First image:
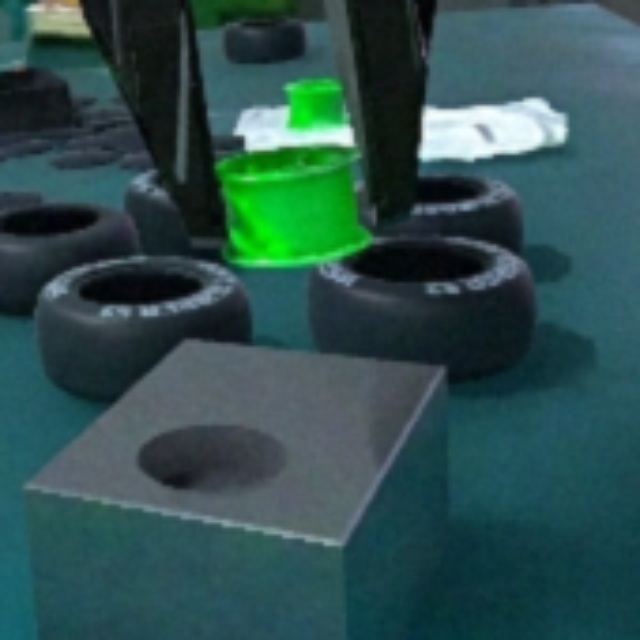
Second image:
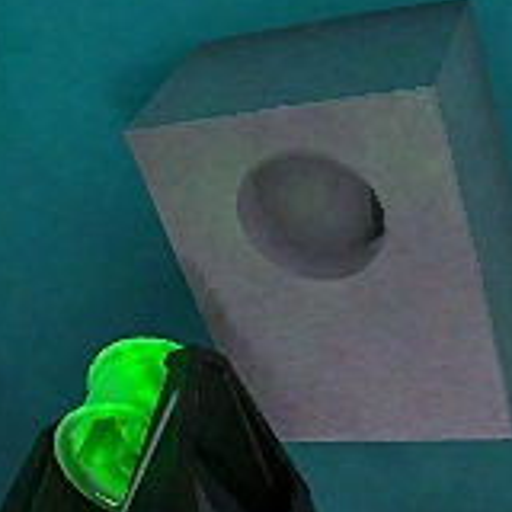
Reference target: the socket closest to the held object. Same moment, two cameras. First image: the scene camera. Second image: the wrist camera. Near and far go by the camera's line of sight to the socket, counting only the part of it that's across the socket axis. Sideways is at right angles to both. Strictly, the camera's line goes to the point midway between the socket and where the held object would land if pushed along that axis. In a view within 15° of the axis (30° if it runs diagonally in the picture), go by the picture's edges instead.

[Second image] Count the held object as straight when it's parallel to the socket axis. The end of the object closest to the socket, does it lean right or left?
It leans left.

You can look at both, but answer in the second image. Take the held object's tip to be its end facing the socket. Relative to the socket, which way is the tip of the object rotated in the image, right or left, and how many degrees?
Left, 4 degrees

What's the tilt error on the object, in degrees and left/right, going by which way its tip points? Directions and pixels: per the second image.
4° left

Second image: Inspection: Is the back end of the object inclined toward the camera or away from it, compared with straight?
The back end is inclined 3° toward the camera.

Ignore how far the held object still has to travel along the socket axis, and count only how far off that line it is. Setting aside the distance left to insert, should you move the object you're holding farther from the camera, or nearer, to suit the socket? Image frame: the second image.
Nearer

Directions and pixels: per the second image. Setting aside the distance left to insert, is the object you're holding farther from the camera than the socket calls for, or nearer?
Farther

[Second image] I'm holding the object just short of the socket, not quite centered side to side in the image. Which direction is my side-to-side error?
Leftward.
